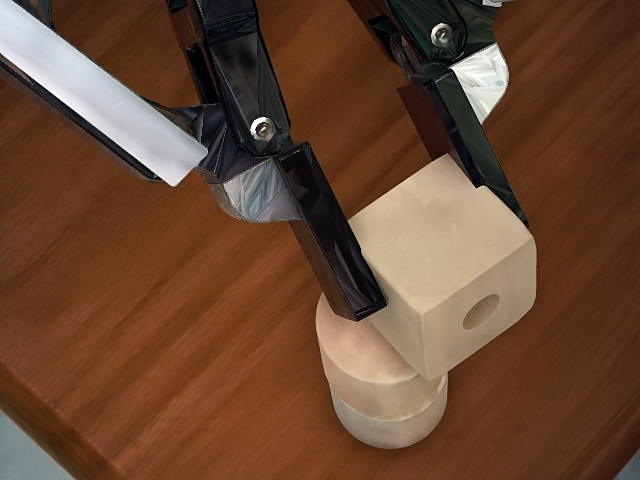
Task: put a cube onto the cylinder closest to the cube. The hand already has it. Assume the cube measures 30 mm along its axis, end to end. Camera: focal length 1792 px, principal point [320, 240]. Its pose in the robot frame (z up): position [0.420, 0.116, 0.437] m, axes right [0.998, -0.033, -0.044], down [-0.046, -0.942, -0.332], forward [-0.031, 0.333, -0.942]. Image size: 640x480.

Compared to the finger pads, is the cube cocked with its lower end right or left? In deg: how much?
0 deg
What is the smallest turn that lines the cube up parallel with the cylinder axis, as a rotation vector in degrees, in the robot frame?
[13, 3, 0]
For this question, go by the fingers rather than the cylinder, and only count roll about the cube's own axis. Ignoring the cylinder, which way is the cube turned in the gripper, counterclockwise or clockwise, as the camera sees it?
It's turned counterclockwise in the gripper.
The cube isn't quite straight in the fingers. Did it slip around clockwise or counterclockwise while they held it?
It slipped around counterclockwise, 7 degrees.
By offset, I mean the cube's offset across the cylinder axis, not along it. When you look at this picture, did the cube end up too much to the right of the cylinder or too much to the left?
right
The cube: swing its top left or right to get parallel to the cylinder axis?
Right
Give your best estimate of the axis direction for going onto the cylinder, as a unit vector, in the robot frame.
[0.00, 0.00, -1.00]
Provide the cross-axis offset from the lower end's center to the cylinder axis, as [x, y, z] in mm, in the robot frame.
[-13.3, -0.8, 0.0]
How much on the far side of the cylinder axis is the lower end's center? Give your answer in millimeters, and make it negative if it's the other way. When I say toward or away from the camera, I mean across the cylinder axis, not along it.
1.6
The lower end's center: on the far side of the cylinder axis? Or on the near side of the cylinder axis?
Far side
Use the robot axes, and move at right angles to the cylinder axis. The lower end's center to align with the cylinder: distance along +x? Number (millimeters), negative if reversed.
-13.3
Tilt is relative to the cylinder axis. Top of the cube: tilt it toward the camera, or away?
Toward
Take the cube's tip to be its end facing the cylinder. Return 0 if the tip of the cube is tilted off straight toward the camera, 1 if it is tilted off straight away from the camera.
0
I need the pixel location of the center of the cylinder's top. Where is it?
[381, 319]
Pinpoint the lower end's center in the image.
[442, 304]
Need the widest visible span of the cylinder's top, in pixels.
132 px
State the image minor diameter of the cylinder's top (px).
125 px
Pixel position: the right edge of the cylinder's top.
[448, 320]
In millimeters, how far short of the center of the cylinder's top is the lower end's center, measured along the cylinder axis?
6.5 mm
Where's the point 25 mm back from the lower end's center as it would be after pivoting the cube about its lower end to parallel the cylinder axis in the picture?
[444, 267]
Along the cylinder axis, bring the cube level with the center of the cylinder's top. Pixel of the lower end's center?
[441, 313]
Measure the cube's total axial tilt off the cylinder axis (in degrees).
13 deg
